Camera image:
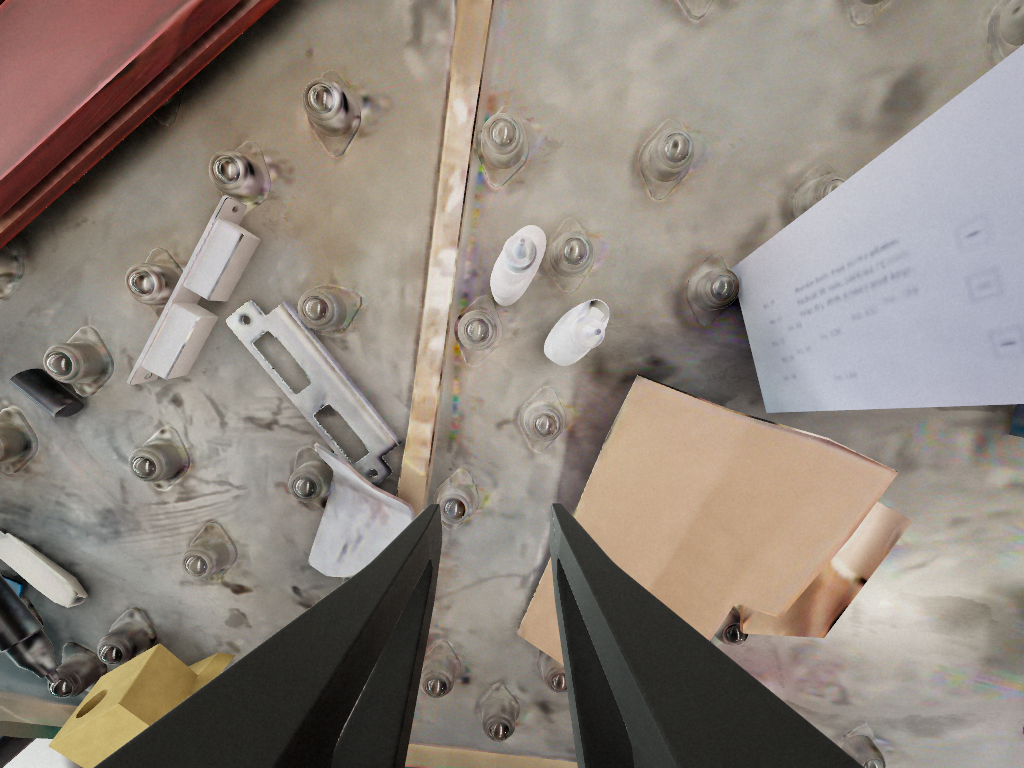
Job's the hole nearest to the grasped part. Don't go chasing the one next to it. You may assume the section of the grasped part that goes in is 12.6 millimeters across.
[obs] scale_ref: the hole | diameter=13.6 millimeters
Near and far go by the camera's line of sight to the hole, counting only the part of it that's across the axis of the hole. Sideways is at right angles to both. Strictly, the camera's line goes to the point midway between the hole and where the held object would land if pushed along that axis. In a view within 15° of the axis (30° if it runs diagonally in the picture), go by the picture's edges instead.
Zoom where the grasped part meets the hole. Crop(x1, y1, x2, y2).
crop(0, 598, 170, 768)
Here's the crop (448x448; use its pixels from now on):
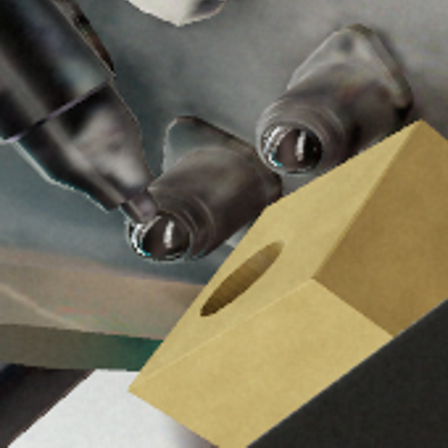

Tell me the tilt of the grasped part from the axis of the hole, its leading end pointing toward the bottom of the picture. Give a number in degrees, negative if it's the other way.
9

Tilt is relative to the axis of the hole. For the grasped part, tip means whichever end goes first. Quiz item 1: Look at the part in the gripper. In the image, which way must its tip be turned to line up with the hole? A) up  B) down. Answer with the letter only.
A

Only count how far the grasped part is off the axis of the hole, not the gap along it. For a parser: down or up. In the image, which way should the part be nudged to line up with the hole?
up

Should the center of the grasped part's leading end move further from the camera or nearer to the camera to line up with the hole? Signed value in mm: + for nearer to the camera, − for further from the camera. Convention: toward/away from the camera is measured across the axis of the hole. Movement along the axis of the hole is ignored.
2

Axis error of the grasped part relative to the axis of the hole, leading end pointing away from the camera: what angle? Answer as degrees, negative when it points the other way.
-13

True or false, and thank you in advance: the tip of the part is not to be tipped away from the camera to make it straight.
False
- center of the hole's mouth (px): [243, 277]
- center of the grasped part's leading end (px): [151, 220]
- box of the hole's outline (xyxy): [200, 239, 284, 317]
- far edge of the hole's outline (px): [234, 270]
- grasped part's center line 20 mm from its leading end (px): [91, 147]
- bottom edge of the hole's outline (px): [201, 316]
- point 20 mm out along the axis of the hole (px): [170, 225]
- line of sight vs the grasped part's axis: 85°
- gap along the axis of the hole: 23 mm
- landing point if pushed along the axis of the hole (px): [235, 279]
